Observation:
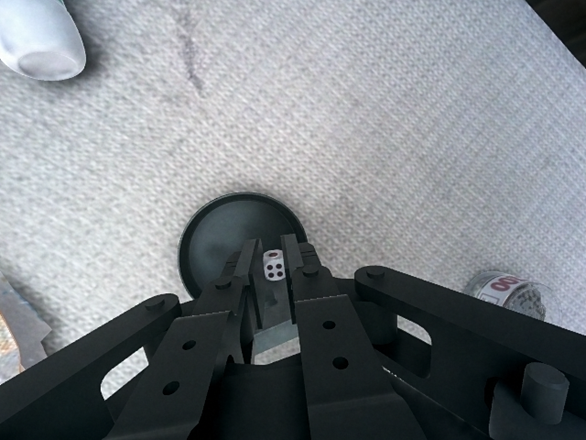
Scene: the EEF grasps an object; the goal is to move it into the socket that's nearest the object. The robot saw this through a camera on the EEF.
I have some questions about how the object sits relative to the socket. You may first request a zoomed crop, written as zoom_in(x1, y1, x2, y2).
zoom_in(210, 220, 320, 330)
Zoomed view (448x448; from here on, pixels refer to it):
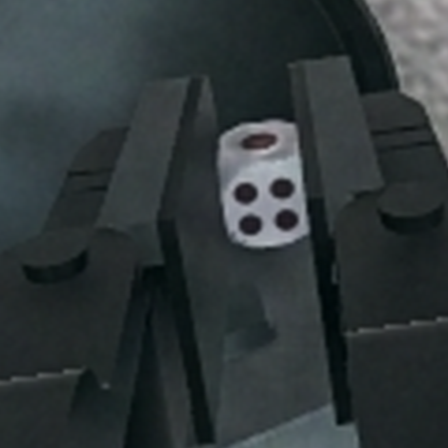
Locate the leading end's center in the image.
(271, 222)
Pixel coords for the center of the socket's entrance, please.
(216, 327)
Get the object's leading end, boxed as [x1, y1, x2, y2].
[225, 193, 319, 254]
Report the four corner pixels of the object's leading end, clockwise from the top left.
(226, 204), (314, 193), (319, 241), (225, 254)
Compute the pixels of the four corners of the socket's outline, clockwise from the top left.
(157, 316), (254, 278), (279, 339), (174, 382)
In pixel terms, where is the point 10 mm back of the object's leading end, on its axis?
(260, 148)
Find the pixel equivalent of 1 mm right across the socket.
8.5
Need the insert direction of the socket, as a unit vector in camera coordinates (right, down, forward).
[0.22, 0.89, 0.40]
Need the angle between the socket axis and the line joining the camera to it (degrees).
52°
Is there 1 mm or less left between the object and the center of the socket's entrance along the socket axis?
no
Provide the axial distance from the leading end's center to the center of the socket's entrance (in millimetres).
10 mm
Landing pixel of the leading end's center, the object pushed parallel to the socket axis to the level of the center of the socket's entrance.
(291, 286)
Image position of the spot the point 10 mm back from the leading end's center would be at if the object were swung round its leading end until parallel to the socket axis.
(249, 152)
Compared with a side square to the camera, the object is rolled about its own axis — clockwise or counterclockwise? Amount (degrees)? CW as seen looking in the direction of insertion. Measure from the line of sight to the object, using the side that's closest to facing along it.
clockwise, 3°
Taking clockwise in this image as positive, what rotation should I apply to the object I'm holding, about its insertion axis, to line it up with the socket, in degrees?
-13°
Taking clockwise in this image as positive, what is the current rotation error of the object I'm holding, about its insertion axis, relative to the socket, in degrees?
+13°
